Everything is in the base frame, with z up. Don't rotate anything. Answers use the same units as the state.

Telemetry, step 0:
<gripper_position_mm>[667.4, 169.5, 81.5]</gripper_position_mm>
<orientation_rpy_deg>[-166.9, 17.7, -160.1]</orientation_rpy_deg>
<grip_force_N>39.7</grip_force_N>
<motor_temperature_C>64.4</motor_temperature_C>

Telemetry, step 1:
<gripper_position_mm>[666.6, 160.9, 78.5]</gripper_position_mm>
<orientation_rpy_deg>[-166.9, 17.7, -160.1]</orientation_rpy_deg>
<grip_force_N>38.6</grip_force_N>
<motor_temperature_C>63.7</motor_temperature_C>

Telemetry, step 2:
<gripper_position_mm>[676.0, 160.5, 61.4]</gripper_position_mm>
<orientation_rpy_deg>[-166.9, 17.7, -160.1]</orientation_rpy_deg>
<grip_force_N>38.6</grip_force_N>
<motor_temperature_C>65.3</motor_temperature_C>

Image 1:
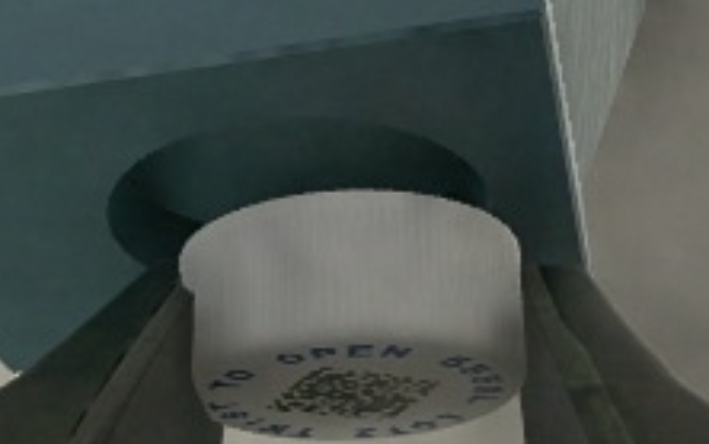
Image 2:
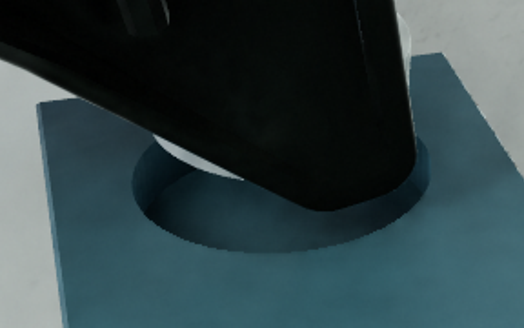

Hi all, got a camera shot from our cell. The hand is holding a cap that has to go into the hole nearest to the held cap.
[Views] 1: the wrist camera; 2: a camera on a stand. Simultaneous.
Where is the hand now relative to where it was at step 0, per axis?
[8.6, -9.0, -20.1]

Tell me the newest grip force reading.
38.6 N
